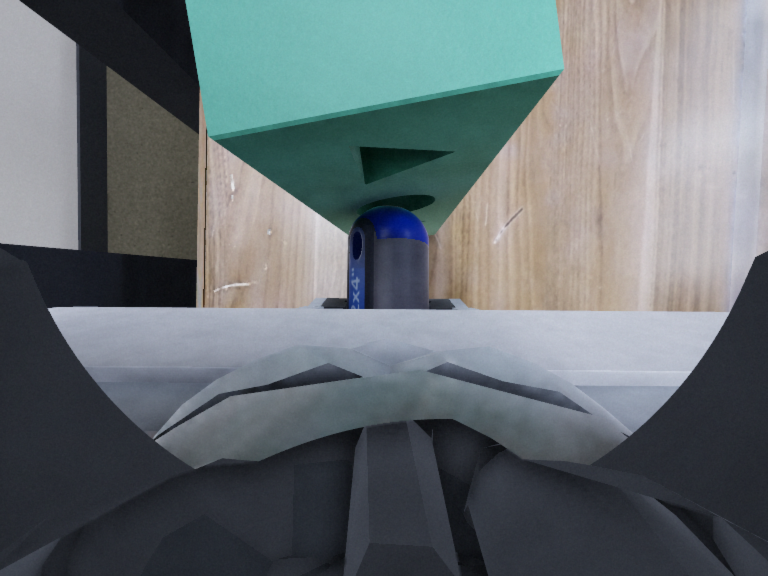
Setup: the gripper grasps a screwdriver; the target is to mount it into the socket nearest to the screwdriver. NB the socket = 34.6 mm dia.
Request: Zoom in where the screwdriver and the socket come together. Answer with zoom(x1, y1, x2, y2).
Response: zoom(250, 130, 430, 310)
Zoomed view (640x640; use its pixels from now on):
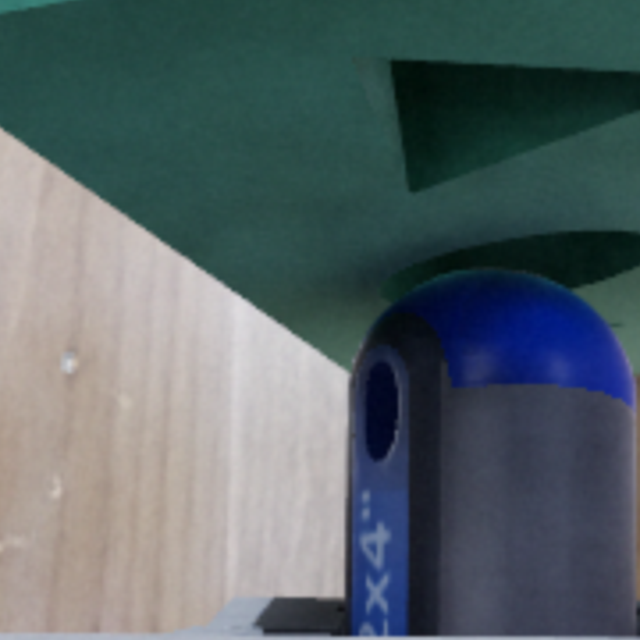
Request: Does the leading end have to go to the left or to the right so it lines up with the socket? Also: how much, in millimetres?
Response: Right, 3 mm
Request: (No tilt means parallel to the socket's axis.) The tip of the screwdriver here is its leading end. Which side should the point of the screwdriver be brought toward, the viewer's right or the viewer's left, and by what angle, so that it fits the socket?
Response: The viewer's left, 8°
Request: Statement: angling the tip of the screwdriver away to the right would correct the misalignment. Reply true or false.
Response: false
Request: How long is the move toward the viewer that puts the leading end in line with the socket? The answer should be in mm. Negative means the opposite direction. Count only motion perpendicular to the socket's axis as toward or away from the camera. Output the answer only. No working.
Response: -4
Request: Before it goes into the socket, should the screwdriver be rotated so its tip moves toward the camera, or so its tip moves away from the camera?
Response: It should be rotated so its tip moves toward the camera.
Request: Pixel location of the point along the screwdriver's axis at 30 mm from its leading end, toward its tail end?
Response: (490,534)
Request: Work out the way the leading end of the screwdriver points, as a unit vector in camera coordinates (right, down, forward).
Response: [0.01, -1.00, 0.09]
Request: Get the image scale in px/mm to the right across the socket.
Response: 8.2
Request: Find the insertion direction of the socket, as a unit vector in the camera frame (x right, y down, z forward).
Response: [-0.15, -0.99, -0.03]
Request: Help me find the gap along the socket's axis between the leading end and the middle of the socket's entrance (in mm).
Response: 2 mm
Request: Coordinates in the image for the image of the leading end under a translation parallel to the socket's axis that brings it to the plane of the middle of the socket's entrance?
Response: (490,269)
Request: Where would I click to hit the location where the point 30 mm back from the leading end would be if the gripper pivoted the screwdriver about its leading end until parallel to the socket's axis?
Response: (529,533)
